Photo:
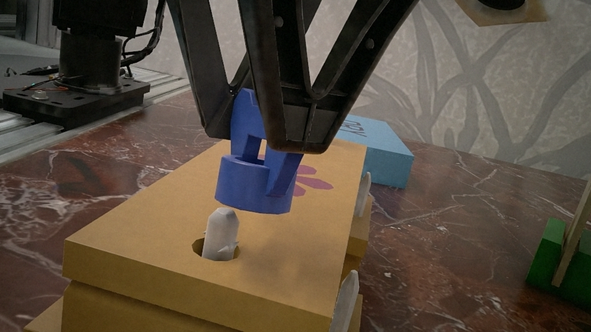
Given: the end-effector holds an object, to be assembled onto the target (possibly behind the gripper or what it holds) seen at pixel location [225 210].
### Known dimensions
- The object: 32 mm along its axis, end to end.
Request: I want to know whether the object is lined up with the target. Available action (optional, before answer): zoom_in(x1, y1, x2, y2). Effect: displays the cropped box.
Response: zoom_in(150, 70, 340, 260)
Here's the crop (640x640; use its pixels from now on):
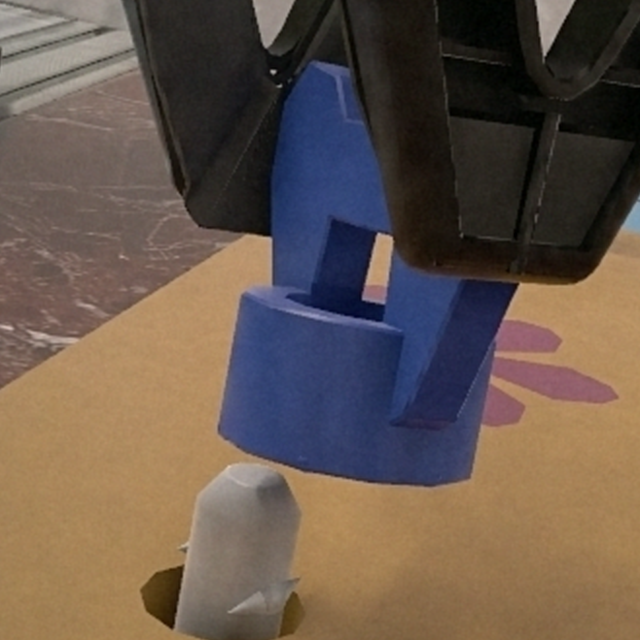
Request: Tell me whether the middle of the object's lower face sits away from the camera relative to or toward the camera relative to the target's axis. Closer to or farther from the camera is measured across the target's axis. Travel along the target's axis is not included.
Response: toward
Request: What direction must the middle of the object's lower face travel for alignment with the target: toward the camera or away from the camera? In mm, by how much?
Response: away, 6 mm
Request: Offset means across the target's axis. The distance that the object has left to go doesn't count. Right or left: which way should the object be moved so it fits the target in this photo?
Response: left
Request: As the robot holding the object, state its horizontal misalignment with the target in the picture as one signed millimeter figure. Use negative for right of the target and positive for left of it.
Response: -7 mm
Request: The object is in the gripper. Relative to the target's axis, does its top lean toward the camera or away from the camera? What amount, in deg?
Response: away, 11°
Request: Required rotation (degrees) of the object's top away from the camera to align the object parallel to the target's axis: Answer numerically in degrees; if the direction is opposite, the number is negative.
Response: -11
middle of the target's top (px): (255, 473)
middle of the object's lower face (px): (345, 454)
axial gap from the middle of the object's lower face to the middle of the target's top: 6 mm
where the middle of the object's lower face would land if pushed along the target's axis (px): (333, 515)
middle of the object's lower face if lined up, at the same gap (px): (266, 414)
